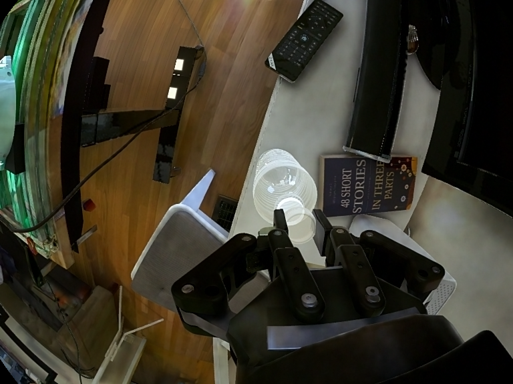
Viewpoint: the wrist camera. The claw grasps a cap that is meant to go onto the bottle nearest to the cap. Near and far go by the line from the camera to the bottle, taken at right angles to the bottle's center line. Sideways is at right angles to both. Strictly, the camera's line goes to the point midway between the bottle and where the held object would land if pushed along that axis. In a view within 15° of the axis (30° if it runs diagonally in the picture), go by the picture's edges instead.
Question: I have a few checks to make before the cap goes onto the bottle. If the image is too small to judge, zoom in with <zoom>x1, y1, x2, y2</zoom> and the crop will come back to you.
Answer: <zoom>250, 160, 350, 260</zoom>
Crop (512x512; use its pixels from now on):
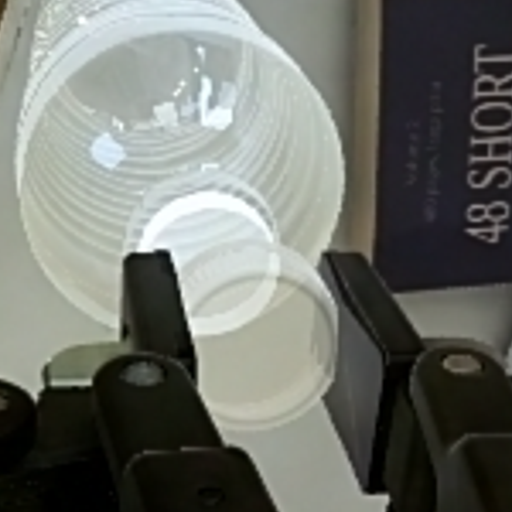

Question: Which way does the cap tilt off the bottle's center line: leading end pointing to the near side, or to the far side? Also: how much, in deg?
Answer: 5° to the far side

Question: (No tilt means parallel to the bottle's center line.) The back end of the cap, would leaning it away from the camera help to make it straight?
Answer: Yes

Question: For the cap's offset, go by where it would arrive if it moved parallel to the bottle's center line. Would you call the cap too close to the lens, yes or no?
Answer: No

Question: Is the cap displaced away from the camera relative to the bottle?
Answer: Yes

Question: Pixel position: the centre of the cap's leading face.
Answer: (243, 324)

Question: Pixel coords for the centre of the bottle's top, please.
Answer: (210, 273)

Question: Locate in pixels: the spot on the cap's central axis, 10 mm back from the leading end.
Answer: (255, 348)

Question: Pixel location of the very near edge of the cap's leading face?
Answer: (217, 243)

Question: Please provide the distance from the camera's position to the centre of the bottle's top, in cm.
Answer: 16.8 cm

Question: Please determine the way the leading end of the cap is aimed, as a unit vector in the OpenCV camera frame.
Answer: [0.01, -0.21, 0.98]

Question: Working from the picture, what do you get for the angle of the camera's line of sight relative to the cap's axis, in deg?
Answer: 23

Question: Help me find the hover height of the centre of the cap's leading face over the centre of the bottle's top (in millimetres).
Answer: 3.4

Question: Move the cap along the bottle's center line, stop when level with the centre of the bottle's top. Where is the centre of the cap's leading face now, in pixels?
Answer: (240, 315)

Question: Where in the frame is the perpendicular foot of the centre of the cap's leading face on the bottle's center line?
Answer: (213, 281)

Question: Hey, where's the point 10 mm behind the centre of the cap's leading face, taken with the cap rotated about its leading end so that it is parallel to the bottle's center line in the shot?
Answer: (253, 354)
